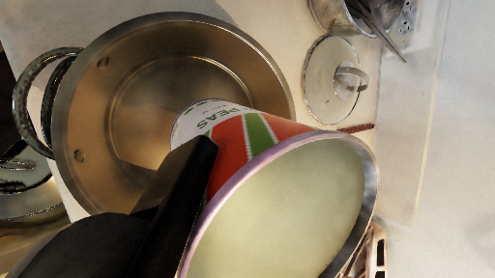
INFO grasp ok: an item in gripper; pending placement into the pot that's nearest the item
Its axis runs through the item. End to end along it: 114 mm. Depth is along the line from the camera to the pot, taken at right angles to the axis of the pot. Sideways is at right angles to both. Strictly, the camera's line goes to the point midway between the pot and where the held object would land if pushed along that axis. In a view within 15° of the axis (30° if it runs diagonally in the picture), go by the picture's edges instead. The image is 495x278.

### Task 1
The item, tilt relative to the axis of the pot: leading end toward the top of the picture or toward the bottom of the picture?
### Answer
up
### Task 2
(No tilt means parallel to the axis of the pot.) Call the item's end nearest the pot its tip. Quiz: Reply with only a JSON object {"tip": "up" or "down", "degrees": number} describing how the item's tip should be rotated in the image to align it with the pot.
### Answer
{"tip": "down", "degrees": 7}
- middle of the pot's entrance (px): (212, 140)
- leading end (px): (214, 140)
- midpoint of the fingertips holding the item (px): (259, 182)
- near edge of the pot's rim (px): (87, 66)
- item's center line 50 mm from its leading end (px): (234, 162)
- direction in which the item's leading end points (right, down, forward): [-0.42, -0.29, 0.86]
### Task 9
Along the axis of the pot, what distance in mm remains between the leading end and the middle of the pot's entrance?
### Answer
Unclear at this size: probably 0 to 15 mm. A closer look would help.
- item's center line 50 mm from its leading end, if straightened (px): (236, 152)
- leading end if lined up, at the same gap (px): (215, 142)
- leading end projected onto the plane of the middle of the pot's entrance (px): (211, 138)
